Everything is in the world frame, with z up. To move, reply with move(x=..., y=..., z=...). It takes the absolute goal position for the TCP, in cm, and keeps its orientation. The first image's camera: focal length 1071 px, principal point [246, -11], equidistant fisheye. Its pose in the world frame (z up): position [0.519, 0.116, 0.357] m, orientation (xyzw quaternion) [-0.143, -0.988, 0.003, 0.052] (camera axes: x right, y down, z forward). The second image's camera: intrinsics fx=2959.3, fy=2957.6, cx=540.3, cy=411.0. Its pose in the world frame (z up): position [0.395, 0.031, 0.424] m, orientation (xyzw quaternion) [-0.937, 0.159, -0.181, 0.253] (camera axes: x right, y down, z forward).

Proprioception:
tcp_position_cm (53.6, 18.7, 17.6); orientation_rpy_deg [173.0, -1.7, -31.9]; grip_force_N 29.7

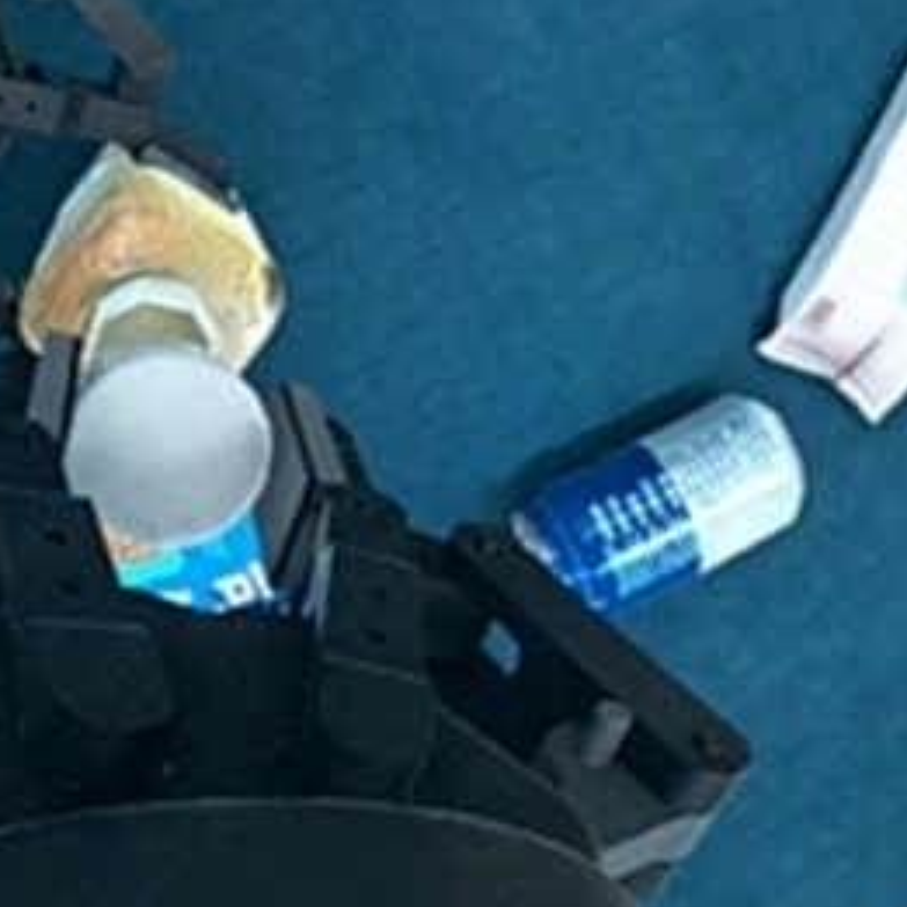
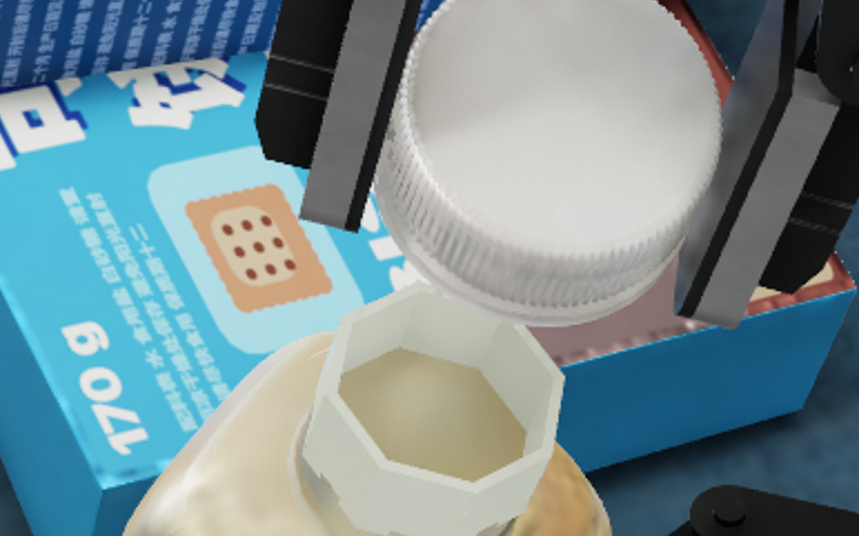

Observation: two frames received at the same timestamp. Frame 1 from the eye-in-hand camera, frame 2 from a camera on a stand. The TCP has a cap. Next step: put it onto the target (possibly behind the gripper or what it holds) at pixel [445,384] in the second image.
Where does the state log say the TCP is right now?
(53.6, 18.7, 17.6)
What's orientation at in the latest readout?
[173.0, -1.7, -31.9]
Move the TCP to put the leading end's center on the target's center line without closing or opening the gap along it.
move(x=53.6, y=18.7, z=17.6)
